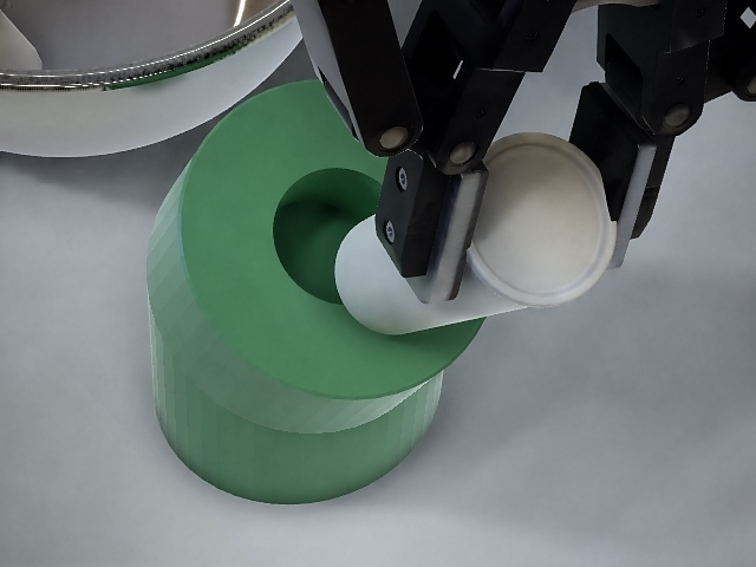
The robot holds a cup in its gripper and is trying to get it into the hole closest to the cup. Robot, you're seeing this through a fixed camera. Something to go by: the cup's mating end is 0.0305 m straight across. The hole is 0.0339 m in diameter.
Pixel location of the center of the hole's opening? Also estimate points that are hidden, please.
[342, 235]
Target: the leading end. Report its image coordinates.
[389, 275]
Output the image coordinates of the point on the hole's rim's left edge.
[272, 229]
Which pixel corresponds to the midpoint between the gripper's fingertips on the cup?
[500, 258]
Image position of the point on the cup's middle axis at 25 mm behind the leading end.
[433, 258]
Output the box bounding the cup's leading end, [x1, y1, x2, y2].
[333, 215, 445, 335]
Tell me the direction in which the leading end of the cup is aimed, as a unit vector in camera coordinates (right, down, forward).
[-0.39, 0.15, 0.91]
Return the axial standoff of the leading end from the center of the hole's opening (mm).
3 mm
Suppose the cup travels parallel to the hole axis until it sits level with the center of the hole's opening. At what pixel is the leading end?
[385, 279]
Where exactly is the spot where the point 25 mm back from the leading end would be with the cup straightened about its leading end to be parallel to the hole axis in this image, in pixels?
[422, 244]
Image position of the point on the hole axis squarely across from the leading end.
[346, 231]
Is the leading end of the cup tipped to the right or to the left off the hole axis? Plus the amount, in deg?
left, 6°
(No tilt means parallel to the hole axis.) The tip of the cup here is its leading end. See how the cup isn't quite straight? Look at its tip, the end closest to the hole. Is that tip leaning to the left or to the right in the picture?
Left
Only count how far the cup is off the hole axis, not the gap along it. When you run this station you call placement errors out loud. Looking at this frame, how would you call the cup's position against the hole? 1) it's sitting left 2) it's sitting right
2
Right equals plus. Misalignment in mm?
11 mm
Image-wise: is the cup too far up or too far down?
Too far down
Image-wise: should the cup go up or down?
Up
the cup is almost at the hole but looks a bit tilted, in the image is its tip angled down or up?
its tip is angled up.
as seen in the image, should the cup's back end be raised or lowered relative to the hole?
it should be raised.
